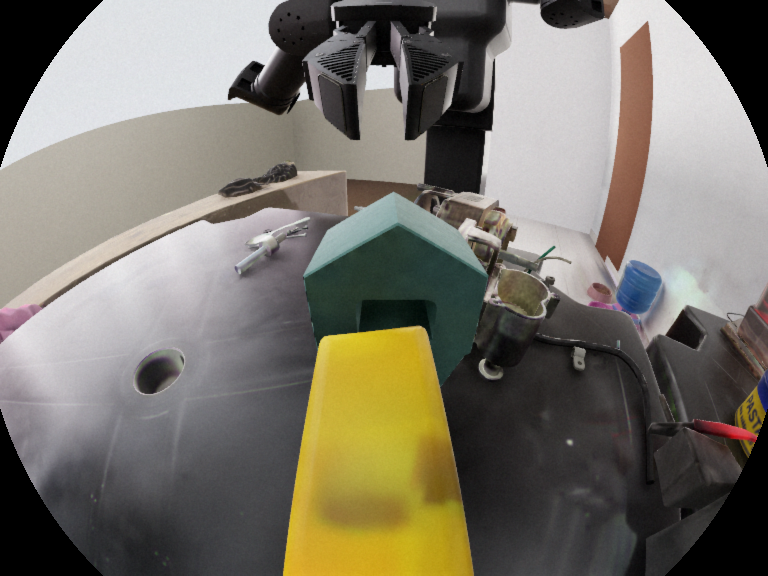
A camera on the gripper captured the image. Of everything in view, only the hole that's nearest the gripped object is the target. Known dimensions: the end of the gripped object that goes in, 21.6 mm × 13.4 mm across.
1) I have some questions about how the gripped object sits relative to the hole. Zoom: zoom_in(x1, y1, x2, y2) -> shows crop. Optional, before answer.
zoom_in(90, 130, 530, 570)
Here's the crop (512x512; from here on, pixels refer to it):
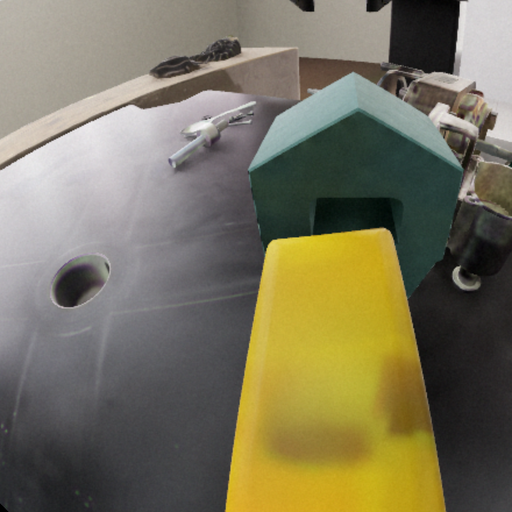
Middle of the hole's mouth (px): [356, 222]
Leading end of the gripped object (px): [333, 255]
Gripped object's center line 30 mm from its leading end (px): [327, 429]
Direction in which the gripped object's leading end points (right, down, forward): [0.00, -0.51, 0.86]
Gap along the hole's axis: 2.26 cm
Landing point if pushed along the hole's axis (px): [336, 186]
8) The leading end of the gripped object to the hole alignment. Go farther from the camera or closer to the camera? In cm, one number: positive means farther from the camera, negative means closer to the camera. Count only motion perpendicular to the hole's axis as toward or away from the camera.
1.04
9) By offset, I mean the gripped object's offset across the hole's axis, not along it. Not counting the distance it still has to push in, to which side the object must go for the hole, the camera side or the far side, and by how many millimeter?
To the far side, 10.4 mm.
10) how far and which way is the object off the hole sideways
4.7 mm left
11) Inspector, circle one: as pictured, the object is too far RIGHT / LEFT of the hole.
Left
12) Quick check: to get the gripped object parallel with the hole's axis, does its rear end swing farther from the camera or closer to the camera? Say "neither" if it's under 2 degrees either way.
neither
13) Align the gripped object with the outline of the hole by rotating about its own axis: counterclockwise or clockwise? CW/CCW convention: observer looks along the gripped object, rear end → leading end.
Clockwise
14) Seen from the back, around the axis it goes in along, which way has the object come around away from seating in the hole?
Counterclockwise
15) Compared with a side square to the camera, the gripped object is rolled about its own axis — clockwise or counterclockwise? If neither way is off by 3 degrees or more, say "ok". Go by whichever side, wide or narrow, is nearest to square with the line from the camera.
Counterclockwise
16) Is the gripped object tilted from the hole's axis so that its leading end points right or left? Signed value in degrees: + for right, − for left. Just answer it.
0
